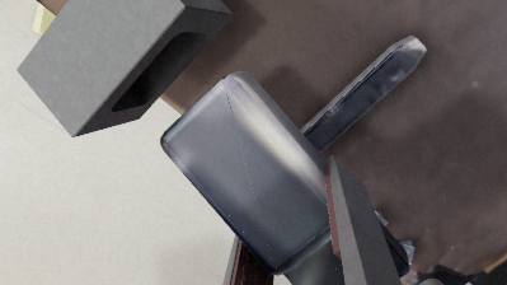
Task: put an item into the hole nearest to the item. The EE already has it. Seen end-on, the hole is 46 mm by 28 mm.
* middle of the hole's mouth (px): (160, 72)
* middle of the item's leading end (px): (200, 101)
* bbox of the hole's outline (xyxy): [106, 31, 210, 113]
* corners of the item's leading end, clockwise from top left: (155, 138), (225, 73), (241, 67), (178, 126)
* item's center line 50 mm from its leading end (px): (278, 192)
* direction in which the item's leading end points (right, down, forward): [-0.65, -0.76, 0.00]
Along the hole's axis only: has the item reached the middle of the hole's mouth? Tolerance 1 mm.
no
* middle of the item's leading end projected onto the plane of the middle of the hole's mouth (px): (170, 68)
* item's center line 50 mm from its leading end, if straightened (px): (279, 192)
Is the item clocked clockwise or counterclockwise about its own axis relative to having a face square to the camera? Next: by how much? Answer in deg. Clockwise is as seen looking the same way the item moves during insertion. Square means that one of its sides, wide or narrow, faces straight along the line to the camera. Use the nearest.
counterclockwise, 22°
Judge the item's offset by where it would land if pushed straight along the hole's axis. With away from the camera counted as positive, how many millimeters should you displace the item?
-3.9 mm
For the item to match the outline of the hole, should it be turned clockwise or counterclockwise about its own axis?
counterclockwise
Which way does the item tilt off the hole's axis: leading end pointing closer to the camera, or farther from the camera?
closer
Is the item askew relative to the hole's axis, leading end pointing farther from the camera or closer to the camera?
closer
